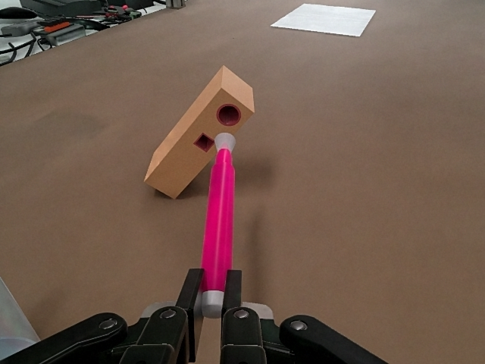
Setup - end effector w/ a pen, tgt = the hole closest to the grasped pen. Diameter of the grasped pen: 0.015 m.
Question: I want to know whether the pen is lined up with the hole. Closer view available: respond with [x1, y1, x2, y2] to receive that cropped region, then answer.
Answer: [170, 60, 290, 180]
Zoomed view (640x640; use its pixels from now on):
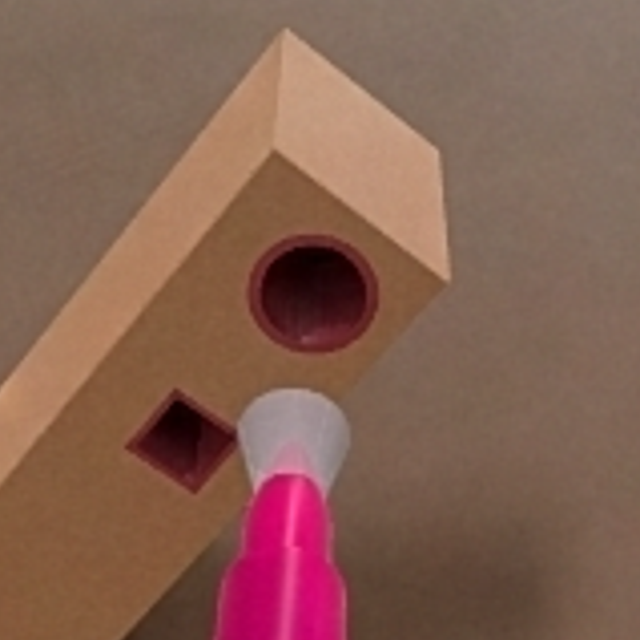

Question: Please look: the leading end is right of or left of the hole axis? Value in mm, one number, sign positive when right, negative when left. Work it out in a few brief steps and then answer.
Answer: Leading end at [294, 427], hole at [313, 295]
Gap along the axis ≈ 34.1 mm
Pushed straight in, it lands at [301, 309]
Its miss has a component of 11.5 px left
Scale that way ≈ 6.76 px/mm
Offset = 11.5 / 6.76 = 1.7 mm
Final answer: -1.7

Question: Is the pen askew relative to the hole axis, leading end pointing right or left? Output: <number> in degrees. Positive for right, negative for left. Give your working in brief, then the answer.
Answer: Leading end at [294, 427]
30 mm back along its center line: [285, 569]
If it were straight, that would be at [287, 555]
The difference has a component of 2.1 px left
At about 8.26 px/mm, that's 2.1 / 8.26 = 0.3 mm
Its tail end leans asin(0.3 / 30) = 1° that way, so its leading end points right
Final answer: 1

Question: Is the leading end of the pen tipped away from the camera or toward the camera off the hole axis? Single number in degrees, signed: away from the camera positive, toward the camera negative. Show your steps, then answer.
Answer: Leading end at [294, 427]
30 mm back along its center line: [285, 569]
If it were straight, that would be at [287, 555]
The difference has a component of 14.0 px away from the camera
At about 6.81 px/mm, that's 14.0 / 6.81 = 2.1 mm
Its tail end leans asin(2.1 / 30) = 4° that way, so its leading end points toward the camera
Final answer: -4

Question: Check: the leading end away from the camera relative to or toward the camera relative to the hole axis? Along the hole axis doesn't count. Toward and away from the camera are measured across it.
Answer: away

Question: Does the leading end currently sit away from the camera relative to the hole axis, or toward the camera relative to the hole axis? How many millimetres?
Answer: away, 2.3 mm
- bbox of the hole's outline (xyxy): [259, 245, 366, 343]
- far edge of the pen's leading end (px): [292, 470]
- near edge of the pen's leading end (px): [296, 383]
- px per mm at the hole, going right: 6.8
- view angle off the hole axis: 27°
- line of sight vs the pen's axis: 35°
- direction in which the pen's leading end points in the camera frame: [0.00, -0.66, 0.75]
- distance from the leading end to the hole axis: 2.9 mm
